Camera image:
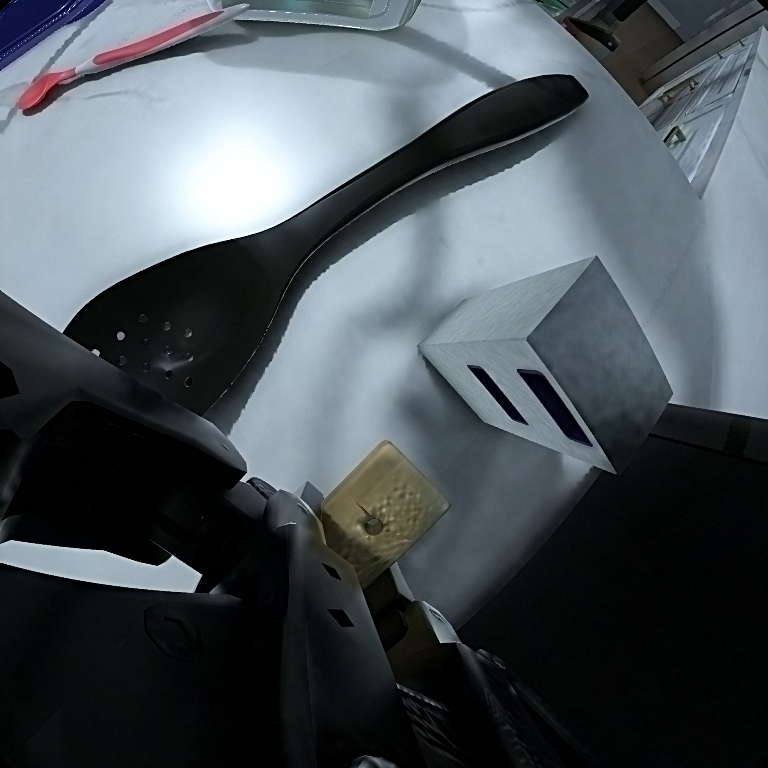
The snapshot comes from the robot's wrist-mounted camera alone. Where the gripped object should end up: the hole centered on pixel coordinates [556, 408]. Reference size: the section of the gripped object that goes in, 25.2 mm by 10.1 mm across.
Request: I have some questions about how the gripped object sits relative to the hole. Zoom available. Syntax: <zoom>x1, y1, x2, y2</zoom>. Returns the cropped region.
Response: <zoom>270, 210, 690, 630</zoom>
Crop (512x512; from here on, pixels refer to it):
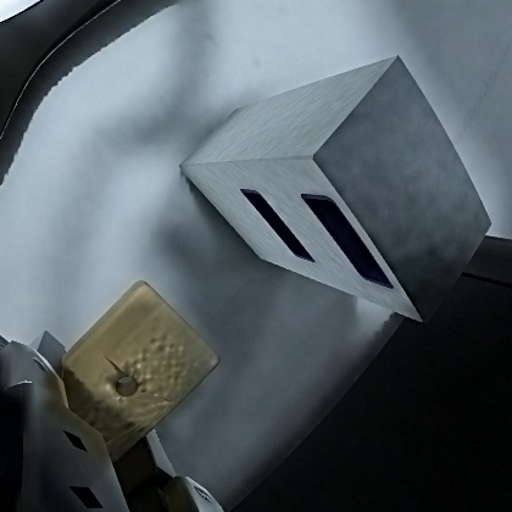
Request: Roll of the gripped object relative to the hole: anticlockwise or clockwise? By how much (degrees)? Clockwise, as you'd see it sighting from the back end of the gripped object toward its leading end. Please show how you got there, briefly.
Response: Across its leading end, its midline runs from (143, 278) to (219, 352)
Matched to the hole, that would run from (144, 279) to (217, 350)
So it's rolled about 9° anticlockwise
So: Anticlockwise, 9°
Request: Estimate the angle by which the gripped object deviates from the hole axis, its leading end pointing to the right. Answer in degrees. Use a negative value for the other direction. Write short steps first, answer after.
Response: Leading end at (182, 317)
20 mm back along its center line: (118, 379)
If it were straight, that would be at (118, 379)
The difference has a component of 0.6 px to the right
At about 4.45 px/mm, that's 0.6 / 4.45 = 0.1 mm
Its back end leans asin(0.1 / 20) = 0° that way
So: 0
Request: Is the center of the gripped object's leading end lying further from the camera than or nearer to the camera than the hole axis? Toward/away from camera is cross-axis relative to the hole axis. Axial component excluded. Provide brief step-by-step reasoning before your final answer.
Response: Leading end at (182, 317), hole at (348, 242)
Gap along the axis ≈ 37.5 mm
Pushed straight in, it lands at (295, 198)
Its miss has a component of 3.5 px further from the camera
Scale that way ≈ 1.49 px/mm
Offset = 3.5 / 1.49 = 2.3 mm
So: Further
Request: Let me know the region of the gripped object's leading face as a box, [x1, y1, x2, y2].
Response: [141, 276, 225, 358]
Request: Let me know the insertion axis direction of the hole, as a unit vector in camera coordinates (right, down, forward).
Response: [0.71, -0.70, 0.08]
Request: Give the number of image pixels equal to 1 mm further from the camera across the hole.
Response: 1.5
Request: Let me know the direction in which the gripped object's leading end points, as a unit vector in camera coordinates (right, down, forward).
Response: [0.71, -0.70, 0.09]
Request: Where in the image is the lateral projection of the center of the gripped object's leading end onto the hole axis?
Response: (234, 368)
